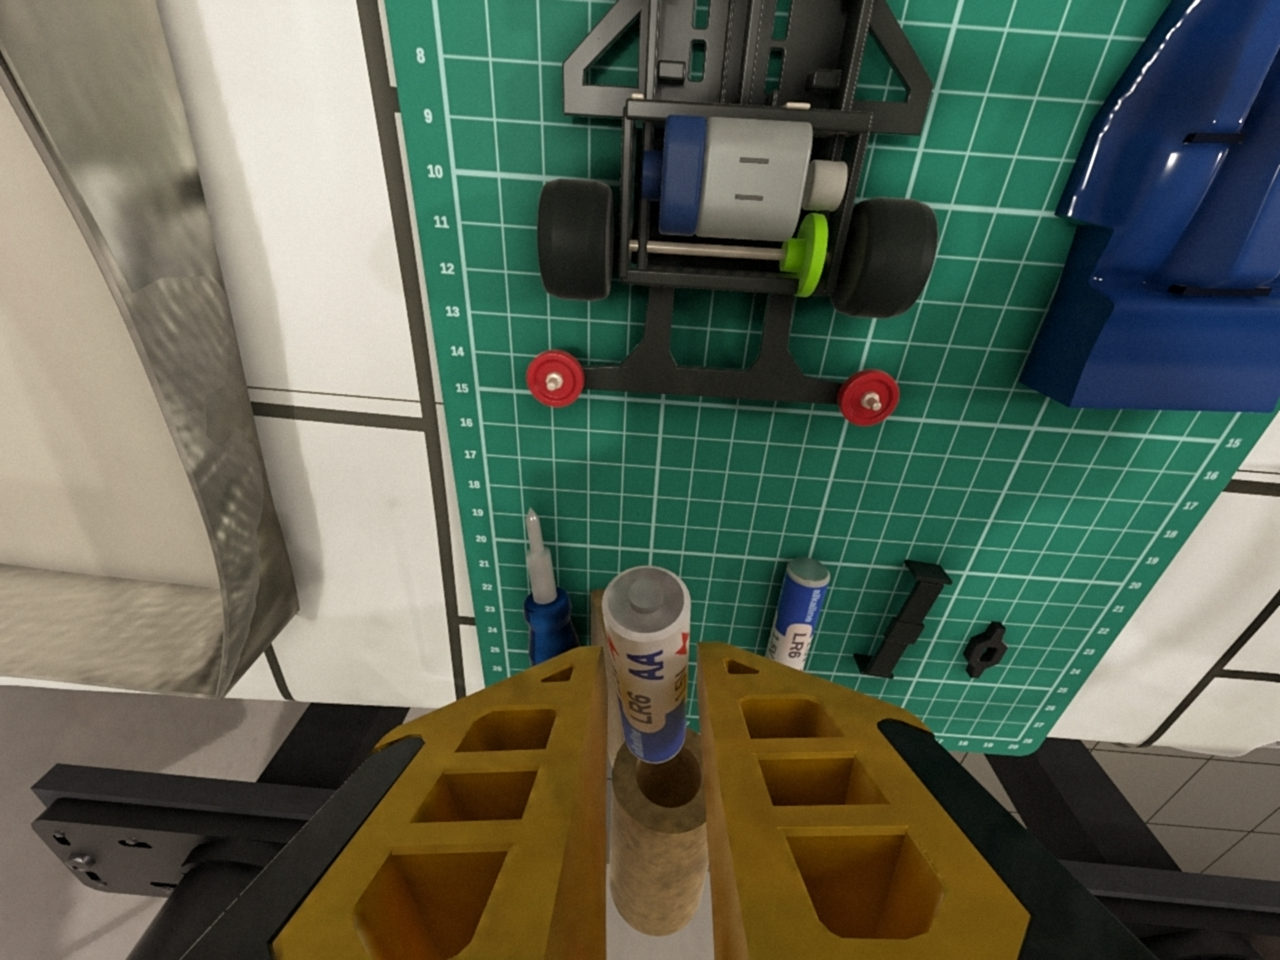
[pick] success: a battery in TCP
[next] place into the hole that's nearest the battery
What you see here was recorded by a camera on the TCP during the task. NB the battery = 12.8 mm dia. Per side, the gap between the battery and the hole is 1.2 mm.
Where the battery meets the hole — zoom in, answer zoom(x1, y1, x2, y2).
zoom(420, 470, 860, 910)
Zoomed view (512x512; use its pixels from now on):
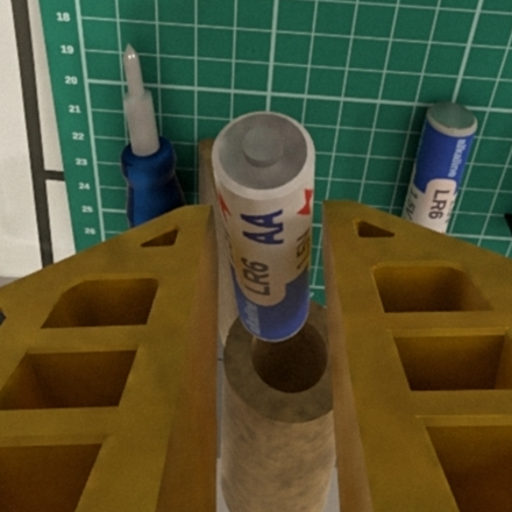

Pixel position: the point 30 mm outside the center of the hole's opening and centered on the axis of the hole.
(301, 249)

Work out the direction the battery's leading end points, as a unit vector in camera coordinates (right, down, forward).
[0.05, 0.73, 0.68]

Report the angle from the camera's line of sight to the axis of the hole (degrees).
31

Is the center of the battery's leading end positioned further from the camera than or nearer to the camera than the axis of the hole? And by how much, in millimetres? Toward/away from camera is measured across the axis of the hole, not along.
2 mm nearer

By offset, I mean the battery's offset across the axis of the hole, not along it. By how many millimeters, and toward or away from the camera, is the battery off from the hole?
2 mm toward the camera.

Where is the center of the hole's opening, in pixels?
(289, 352)

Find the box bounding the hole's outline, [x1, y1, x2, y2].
[250, 316, 327, 392]

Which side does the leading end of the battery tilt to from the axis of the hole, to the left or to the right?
Right

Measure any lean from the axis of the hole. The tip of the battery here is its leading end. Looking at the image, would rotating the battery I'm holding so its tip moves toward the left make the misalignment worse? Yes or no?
No

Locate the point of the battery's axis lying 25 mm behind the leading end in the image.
(269, 240)

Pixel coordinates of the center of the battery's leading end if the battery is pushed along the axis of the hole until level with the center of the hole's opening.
(268, 357)

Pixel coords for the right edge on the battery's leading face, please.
(308, 309)

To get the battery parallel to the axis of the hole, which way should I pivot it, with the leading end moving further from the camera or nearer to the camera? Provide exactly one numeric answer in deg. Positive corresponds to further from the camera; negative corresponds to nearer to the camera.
-14

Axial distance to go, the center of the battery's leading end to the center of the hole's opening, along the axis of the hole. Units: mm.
16 mm

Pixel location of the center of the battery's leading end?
(273, 304)
